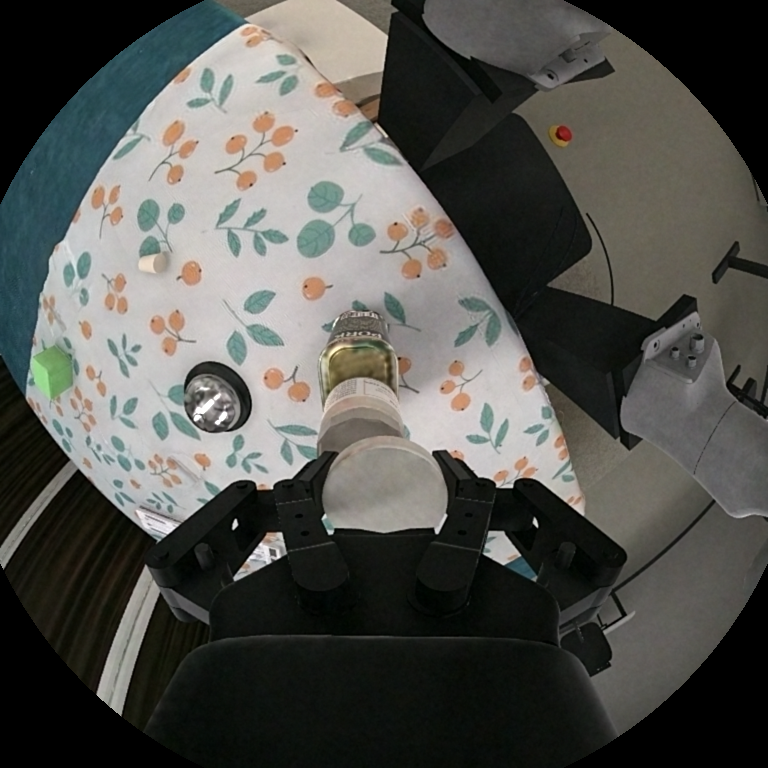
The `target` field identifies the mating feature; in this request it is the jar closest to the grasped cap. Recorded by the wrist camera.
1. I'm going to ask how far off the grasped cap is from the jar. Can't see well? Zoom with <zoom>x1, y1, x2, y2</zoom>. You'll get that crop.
<zoom>300, 340, 510, 550</zoom>
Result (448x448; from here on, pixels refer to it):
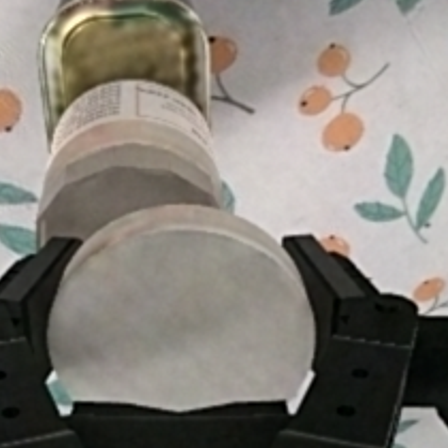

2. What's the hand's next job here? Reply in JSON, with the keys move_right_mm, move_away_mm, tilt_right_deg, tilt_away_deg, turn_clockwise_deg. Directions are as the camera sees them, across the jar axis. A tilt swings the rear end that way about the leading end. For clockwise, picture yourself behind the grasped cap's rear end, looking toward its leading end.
{"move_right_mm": -10.4, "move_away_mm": -3.0, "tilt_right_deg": 4, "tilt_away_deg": 15, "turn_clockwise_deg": 0}

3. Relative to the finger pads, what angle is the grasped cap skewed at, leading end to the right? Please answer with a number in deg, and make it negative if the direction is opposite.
0
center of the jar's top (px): [132, 250]
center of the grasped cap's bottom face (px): [181, 320]
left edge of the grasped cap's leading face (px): [57, 320]
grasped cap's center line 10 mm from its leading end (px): [181, 344]
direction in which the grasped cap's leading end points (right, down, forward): [0.01, -0.17, 0.99]
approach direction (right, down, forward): [-0.06, -0.42, 0.90]
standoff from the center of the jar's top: 21.7 mm
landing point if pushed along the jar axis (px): [175, 257]
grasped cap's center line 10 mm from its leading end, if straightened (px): [185, 354]
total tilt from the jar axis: 16°
